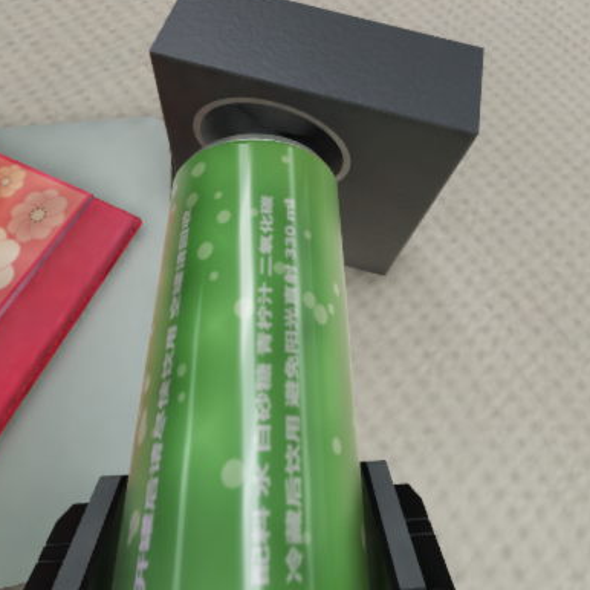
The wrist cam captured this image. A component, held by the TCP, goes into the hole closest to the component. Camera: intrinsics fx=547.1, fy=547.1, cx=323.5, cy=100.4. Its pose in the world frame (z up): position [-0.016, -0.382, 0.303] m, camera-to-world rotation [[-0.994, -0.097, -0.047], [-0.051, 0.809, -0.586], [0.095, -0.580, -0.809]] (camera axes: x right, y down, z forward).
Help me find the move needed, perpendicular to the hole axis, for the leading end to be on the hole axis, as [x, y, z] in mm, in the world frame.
[0.8, -0.1, -18.7]
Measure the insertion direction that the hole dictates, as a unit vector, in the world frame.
[-0.17, -0.99, 0.00]
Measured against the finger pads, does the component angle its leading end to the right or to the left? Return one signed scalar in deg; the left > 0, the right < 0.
0
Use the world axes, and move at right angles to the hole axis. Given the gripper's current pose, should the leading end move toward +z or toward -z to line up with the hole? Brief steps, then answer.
Move to the right ≈ 1.9 mm, along [-0.98, 0.16, -0.15]
Move away from the viewer ≈ 18.6 mm, along [0.15, -0.02, -0.99]
z: 1.9 × -0.15 + 18.6 × -0.99 = -18.7 mm
=> -z
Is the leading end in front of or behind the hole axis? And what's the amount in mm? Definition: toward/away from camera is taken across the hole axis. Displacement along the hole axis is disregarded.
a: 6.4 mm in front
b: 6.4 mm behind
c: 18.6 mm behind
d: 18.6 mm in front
d
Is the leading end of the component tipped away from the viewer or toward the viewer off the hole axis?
Away
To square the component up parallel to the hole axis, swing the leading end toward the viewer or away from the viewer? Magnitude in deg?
Toward, 8°
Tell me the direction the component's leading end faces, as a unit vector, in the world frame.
[0.09, -0.99, -0.11]
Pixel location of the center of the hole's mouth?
(271, 148)
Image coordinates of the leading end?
(257, 174)
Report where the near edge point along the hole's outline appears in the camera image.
(284, 109)
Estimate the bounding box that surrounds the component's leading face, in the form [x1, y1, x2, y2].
[185, 131, 326, 210]
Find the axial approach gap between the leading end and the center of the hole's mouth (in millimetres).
22.4 mm
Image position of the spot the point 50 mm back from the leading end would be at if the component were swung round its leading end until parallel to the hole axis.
(209, 318)
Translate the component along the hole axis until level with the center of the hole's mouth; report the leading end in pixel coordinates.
(274, 123)
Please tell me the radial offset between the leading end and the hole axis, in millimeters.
18.7 mm
